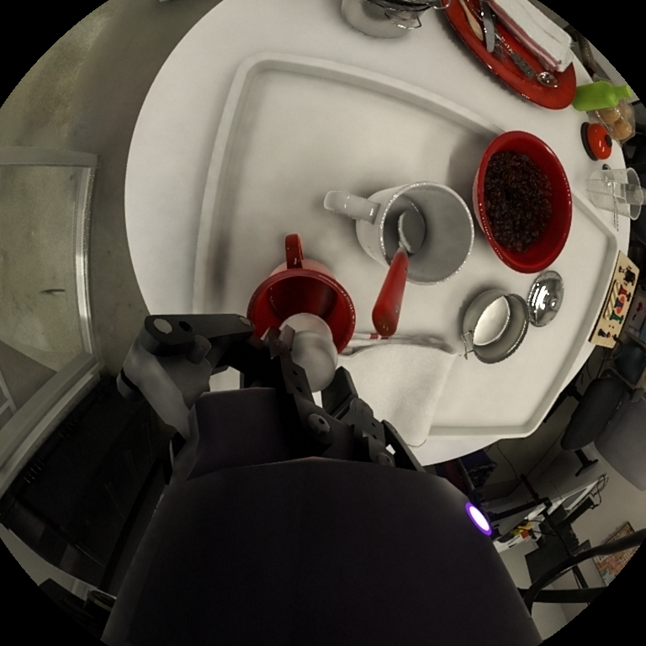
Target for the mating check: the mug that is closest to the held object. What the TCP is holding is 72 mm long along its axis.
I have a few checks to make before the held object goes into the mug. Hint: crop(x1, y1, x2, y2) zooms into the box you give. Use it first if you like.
crop(180, 250, 450, 520)
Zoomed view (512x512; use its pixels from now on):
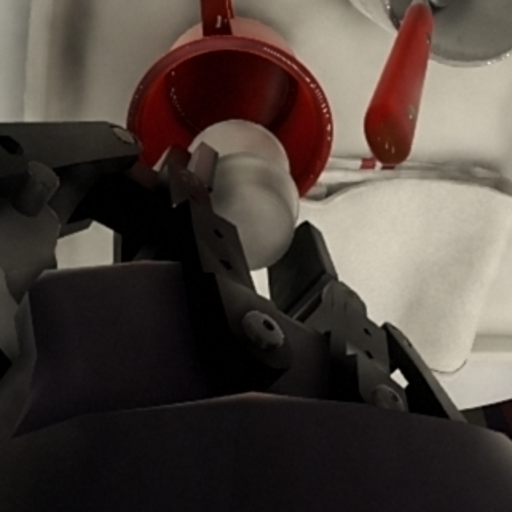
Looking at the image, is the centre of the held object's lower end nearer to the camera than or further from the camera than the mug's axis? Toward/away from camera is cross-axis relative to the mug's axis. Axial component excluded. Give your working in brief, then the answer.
Leading end at (235, 172), mug at (229, 139)
Gap along the axis ≈ 10.3 mm
Pushed straight in, it lands at (236, 161)
Its miss has a component of 21.7 px further from the camera
Scale that way ≈ 2.05 px/mm
Offset = 21.7 / 2.05 = 10.6 mm
So: further
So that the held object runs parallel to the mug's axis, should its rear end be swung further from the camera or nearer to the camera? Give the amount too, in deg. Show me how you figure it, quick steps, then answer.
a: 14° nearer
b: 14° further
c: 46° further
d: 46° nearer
If it were straight, the held object would be seen about 28° from end-on
It's seen about 14° from end-on
Its rear end leans 28 - 14 = 14° nearer to the camera, so its leading end points further from the camera
So: b
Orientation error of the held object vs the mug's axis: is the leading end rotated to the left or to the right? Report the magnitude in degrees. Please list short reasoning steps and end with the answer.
Leading end at (235, 172)
50 mm back along its center line: (242, 209)
If it were straight, that would be at (234, 240)
The difference has a component of 7.1 px to the right
At about 2.97 px/mm, that's 7.1 / 2.97 = 2.4 mm
Its rear end leans asin(2.4 / 50) = 3° that way, so its leading end points to the left
So: left, 3°
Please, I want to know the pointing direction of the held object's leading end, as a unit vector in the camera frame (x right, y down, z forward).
[-0.11, -0.18, 0.98]
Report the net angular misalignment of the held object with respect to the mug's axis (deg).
14°
